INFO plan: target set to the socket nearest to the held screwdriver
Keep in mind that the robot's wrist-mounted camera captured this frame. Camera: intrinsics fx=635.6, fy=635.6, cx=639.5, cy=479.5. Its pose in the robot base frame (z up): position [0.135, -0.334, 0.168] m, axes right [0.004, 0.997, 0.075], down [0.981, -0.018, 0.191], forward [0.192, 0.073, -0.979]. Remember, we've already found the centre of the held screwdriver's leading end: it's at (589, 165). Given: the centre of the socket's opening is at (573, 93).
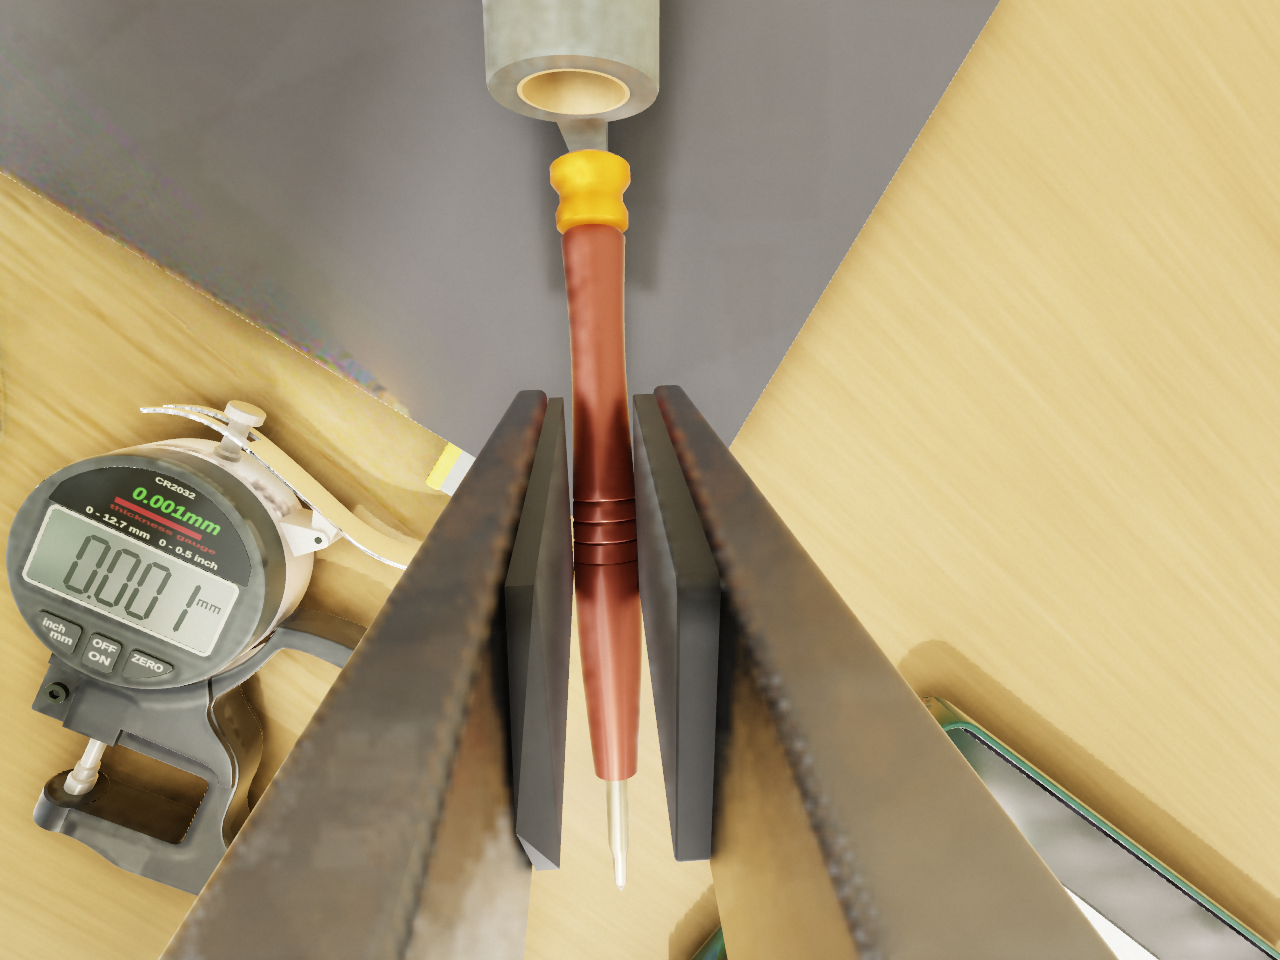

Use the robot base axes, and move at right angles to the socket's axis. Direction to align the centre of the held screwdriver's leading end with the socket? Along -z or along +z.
+z
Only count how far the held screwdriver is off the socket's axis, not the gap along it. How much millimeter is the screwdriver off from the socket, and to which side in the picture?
2.0 mm to the right
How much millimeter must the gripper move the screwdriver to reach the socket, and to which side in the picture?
2.0 mm to the left
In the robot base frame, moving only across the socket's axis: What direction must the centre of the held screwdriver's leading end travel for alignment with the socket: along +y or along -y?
-y
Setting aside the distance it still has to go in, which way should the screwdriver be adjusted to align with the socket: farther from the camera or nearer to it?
Nearer
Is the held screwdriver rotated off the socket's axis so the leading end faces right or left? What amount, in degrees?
Left, 1.4°
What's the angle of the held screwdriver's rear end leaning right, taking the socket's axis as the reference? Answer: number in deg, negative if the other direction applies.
1.4
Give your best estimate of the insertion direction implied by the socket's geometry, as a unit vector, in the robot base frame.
[-1.00, 0.00, 0.00]
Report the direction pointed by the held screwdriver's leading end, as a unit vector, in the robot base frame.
[-0.99, -0.03, -0.14]
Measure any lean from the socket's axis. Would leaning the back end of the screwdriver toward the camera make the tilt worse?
Yes
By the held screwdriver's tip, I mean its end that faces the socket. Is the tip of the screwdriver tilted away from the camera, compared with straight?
Yes
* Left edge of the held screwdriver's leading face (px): (549, 165)
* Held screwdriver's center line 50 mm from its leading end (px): (604, 508)
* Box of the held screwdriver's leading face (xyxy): [549, 146, 629, 181]
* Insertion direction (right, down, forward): [0.00, -0.98, -0.19]
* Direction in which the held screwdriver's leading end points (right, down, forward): [-0.04, -1.00, -0.06]
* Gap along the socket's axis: 6.4 mm
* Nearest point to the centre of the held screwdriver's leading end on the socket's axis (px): (575, 147)
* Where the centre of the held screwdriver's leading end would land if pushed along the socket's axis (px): (589, 116)
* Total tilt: 8.0°
